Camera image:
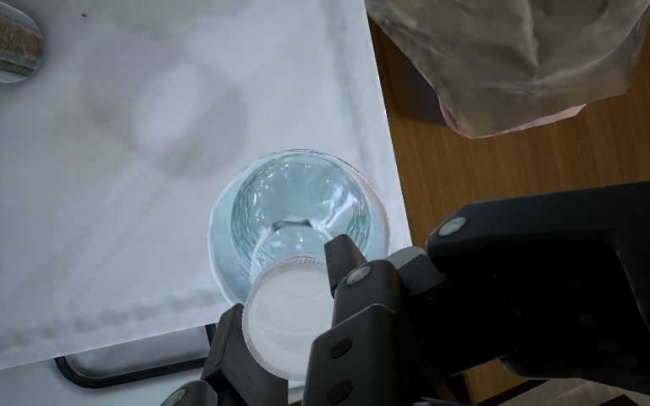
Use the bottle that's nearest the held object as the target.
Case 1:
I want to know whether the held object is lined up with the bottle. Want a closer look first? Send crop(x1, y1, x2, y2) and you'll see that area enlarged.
crop(160, 156, 410, 406)
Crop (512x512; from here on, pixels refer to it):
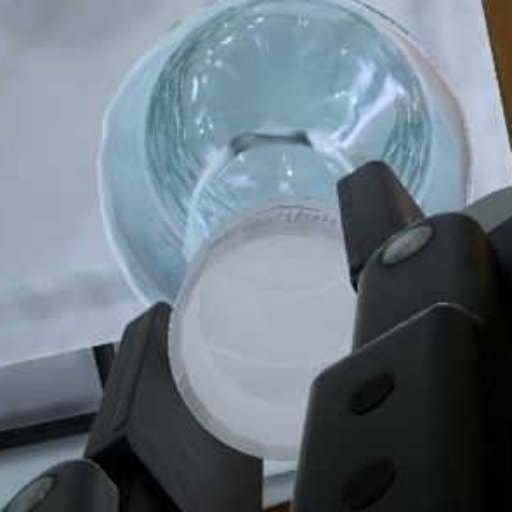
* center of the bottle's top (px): (280, 237)
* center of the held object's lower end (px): (296, 311)
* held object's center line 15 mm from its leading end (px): (287, 347)
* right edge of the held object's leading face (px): (413, 312)
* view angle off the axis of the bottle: 12°
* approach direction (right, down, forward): [-0.04, -0.10, 0.99]
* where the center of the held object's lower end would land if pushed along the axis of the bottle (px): (296, 298)
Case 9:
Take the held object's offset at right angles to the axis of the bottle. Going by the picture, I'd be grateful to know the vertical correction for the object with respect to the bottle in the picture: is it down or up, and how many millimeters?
Up, 7.9 mm
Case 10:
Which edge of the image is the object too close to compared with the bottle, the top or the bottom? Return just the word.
bottom
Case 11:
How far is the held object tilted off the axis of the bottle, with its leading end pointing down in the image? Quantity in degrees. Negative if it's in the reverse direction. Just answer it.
1
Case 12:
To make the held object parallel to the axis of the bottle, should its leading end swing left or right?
left
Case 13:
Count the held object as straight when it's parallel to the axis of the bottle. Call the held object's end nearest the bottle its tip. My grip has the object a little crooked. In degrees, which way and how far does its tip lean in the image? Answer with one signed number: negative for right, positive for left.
-3°
